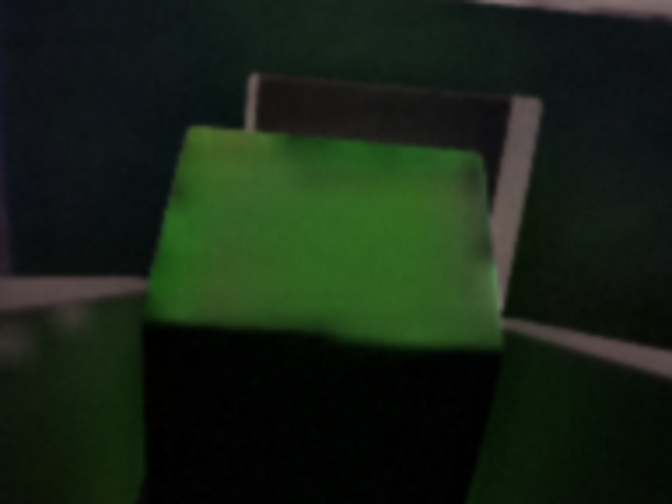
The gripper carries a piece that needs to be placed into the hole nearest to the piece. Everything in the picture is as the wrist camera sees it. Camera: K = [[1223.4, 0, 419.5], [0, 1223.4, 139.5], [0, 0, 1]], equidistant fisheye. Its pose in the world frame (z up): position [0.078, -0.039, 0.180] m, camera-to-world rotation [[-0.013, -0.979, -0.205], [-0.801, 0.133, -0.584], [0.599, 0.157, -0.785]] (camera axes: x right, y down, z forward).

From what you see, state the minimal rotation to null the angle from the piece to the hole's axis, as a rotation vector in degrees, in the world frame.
[0, 2, -1]

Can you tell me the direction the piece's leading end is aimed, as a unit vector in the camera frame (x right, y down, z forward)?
[-0.02, -0.54, 0.84]

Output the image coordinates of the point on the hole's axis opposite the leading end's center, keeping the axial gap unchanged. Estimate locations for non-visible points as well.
(382, 235)

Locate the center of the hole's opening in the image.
(382, 208)

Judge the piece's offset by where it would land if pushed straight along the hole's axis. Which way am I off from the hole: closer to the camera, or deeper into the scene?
Deeper into the scene.

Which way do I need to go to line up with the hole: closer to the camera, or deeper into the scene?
Closer to the camera.

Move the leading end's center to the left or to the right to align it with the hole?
right

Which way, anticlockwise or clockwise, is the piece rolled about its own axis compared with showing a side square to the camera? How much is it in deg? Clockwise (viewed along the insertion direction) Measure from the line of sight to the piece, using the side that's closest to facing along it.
1° clockwise

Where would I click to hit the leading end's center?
(323, 252)

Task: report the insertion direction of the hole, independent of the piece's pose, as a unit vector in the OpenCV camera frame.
[-0.03, -0.51, 0.86]

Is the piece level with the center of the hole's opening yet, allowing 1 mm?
no

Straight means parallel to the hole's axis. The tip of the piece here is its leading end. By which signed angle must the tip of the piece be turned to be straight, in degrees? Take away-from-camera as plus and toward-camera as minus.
+2°

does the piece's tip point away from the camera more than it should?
no

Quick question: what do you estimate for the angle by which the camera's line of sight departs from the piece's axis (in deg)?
38

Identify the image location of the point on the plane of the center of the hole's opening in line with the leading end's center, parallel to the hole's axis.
(325, 225)

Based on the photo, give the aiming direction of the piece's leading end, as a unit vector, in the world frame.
[0.36, -0.55, -0.76]
